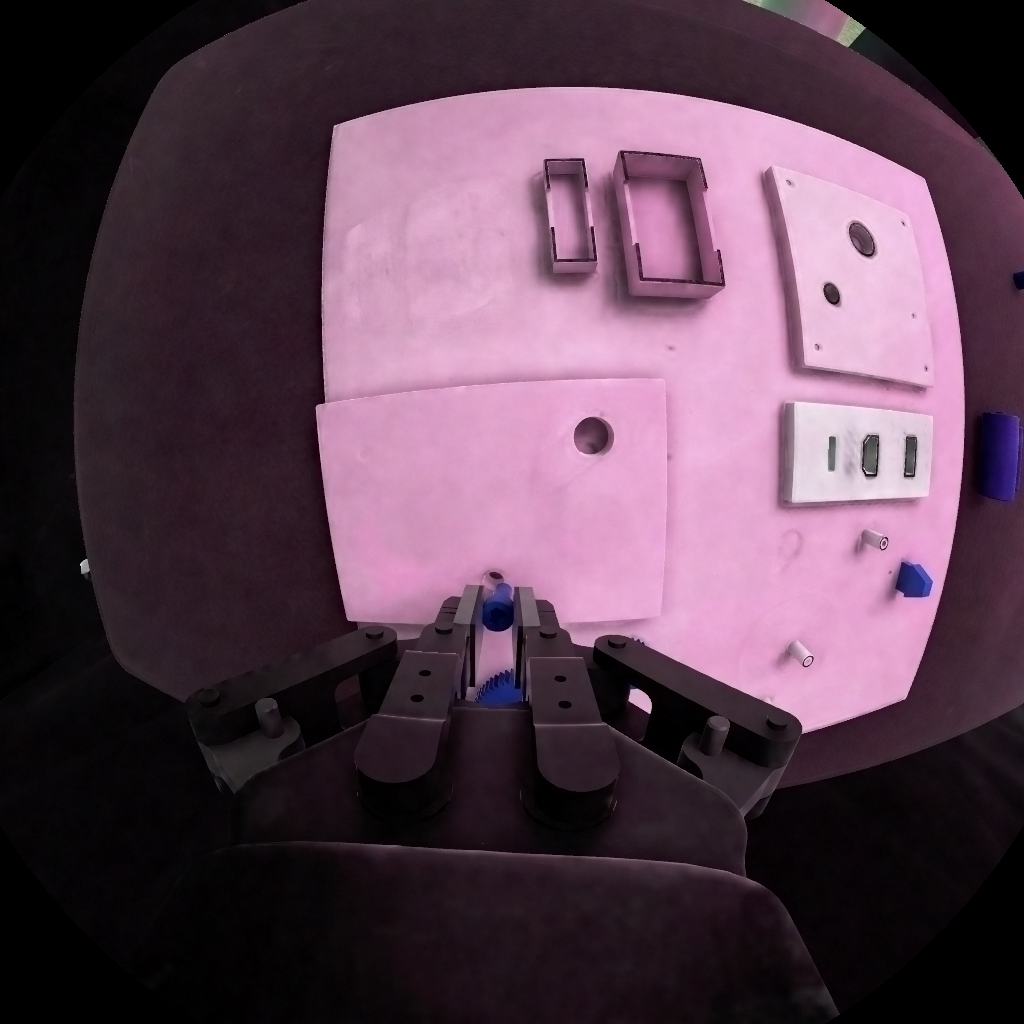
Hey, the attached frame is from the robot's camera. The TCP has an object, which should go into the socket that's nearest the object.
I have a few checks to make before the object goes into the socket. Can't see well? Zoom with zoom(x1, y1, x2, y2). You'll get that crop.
zoom(460, 550, 560, 650)
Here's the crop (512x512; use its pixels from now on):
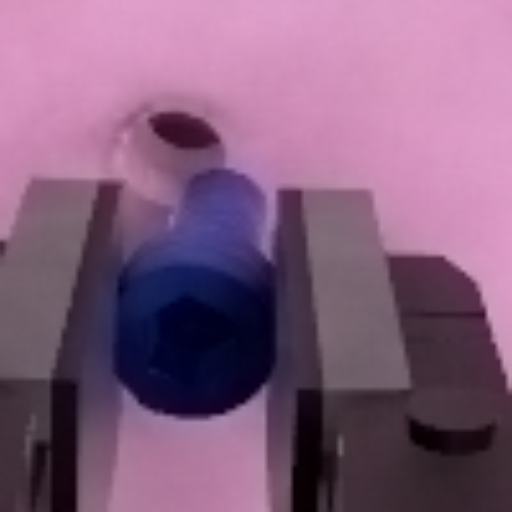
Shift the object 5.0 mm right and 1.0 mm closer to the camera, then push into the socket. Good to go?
No. That move goes the wrong way. Tilt the object's back end 3° farther from the camera, pivoting on its leading end. Move the object 5.0 mm left and 1.0 mm closer to the camera. Then slide it straight in.
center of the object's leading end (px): (222, 211)
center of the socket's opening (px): (174, 160)
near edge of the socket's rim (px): (186, 115)
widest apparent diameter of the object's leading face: 95 px
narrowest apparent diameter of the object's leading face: 87 px
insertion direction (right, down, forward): [0.08, -0.22, 0.97]
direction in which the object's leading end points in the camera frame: [0.07, -0.17, 0.98]
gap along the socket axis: 5.3 mm
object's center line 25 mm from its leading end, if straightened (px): (188, 352)
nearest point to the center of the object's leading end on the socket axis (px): (166, 184)
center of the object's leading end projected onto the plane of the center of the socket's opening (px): (228, 185)
